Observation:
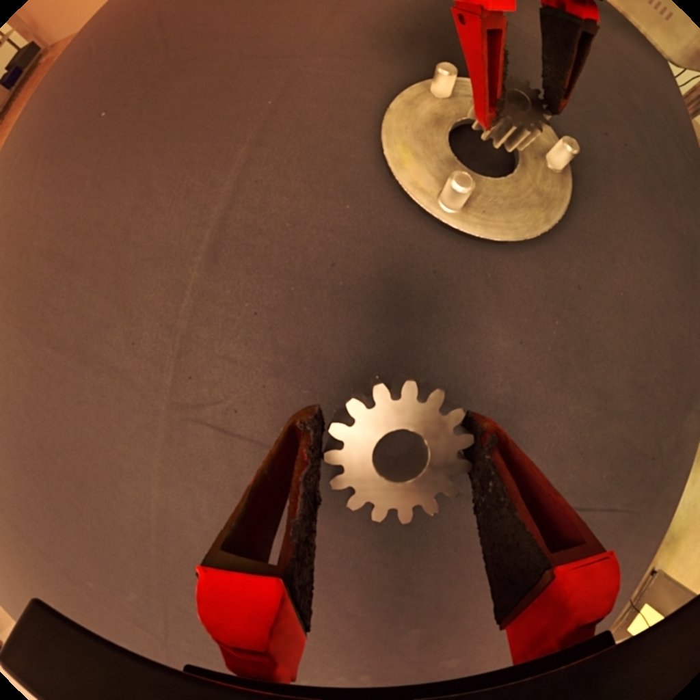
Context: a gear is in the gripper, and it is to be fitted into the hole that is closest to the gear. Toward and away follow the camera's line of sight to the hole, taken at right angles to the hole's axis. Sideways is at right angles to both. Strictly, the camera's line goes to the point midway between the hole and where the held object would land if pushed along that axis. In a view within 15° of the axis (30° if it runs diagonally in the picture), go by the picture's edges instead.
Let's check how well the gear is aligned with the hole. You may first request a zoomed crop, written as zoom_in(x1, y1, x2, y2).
zoom_in(400, 50, 560, 210)
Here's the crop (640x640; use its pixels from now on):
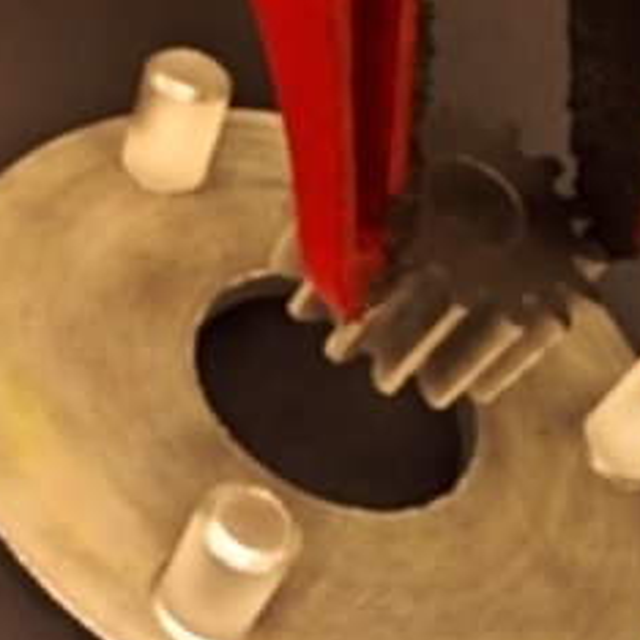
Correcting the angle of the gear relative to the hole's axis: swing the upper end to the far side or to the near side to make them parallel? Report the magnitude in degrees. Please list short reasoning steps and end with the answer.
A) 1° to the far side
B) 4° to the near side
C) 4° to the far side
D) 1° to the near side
If it were straight, the gear would be seen about 47° from end-on
It's seen about 43° from end-on
Its upper end leans 47 - 43 = 4° to the near side, so its bottom points to the far side
Answer: C
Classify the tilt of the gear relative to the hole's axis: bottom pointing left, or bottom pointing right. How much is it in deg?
Left, 5°
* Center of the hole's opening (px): [341, 383]
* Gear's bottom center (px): [401, 287]
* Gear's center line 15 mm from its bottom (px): [443, 236]
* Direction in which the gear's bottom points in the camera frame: [-0.01, -0.11, 0.99]
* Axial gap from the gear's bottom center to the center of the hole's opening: 27.9 mm
